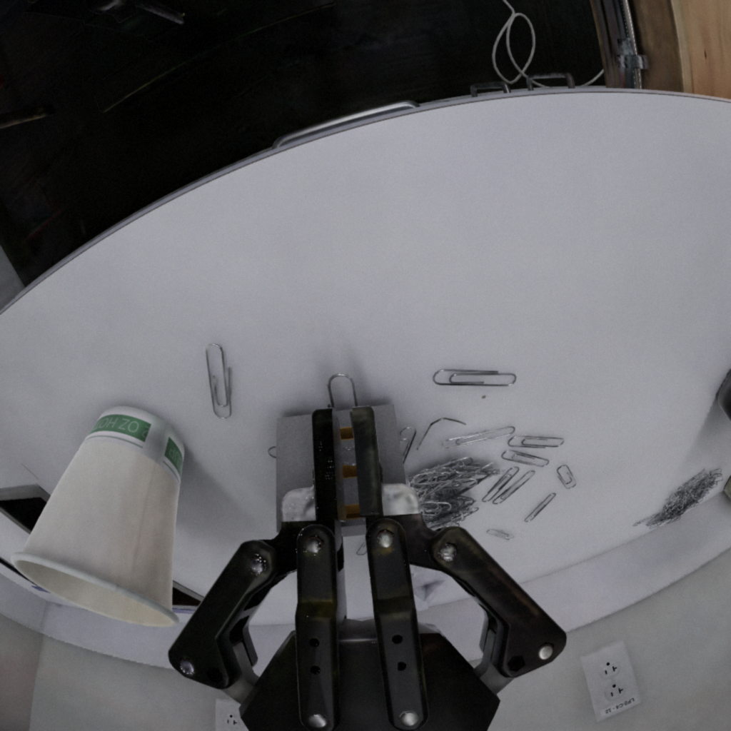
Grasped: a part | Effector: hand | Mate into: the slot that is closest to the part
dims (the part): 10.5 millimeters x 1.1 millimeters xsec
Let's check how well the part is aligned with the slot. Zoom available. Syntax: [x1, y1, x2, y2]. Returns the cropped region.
[290, 380, 410, 500]
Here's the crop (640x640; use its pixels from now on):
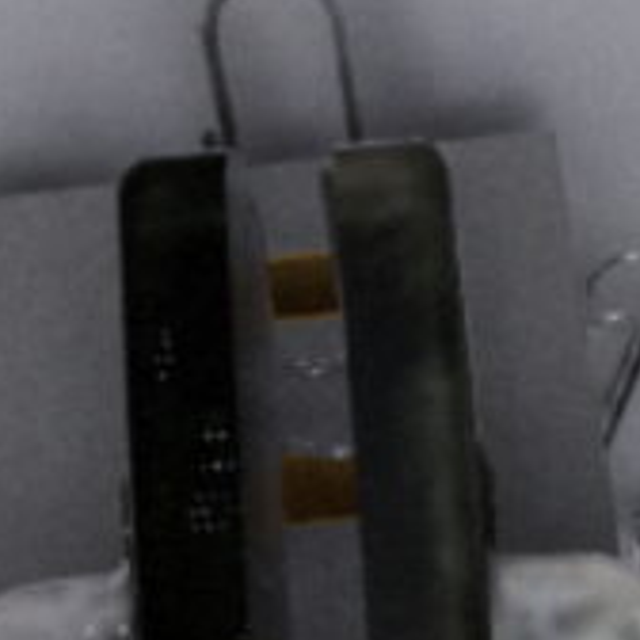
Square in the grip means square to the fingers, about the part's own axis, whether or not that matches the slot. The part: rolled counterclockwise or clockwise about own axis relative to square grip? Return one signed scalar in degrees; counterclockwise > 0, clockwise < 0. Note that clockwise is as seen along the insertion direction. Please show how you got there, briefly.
Across its leading end, its midline runs from (300, 460) to (385, 452)
Square in the fingers, that would run from (300, 460) to (385, 453)
So it's rolled about 1° counterclockwise
Final answer: 1
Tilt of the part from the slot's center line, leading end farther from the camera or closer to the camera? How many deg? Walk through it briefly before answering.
Leading end at (342, 456)
30 mm back along its center line: (293, 188)
If it were straight, that would be at (290, 288)
The difference has a component of 103.0 px farther from the camera
At about 13.45 px/mm, that's 103.0 / 13.45 = 7.7 mm
Its rear end leans asin(7.7 / 30) = 15° that way, so its leading end points closer to the camera
Final answer: Closer, 15°
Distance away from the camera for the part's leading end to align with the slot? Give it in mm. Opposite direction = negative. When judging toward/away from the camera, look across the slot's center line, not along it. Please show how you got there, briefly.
Leading end at (342, 456), slot at (349, 483)
Gap along the axis ≈ 12.9 mm
Pushed straight in, it lands at (360, 512)
Its miss has a component of 30.2 px closer to the camera
Scale that way ≈ 11.12 px/mm
Offset = 30.2 / 11.12 = 2.7 mm
Final answer: 2.7
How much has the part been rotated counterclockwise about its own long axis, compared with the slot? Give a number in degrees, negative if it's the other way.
-1
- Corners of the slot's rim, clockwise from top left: (257, 462), (436, 440), (444, 504), (262, 525)
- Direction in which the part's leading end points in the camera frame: [0.09, 0.78, 0.62]
